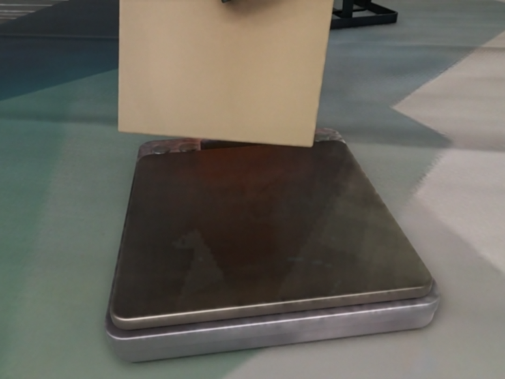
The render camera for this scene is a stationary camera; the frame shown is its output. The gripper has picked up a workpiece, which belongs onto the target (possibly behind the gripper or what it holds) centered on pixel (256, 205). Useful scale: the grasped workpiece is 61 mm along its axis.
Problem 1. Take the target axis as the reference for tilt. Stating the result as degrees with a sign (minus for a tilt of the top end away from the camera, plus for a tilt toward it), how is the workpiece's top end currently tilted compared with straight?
-15.6°
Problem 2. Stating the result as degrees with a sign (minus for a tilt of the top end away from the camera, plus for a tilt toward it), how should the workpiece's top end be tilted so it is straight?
+15.6°
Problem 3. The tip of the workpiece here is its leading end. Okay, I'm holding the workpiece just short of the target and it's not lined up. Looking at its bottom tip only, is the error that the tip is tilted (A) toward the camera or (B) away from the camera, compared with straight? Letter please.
A
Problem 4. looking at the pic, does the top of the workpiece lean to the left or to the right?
right
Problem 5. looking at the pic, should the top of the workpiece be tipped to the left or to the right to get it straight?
left
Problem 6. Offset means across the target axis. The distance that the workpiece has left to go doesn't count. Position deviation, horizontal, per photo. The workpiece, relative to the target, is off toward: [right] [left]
Left
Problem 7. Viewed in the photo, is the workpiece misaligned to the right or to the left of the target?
Left
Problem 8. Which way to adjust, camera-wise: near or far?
Near.
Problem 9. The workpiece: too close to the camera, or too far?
Too far
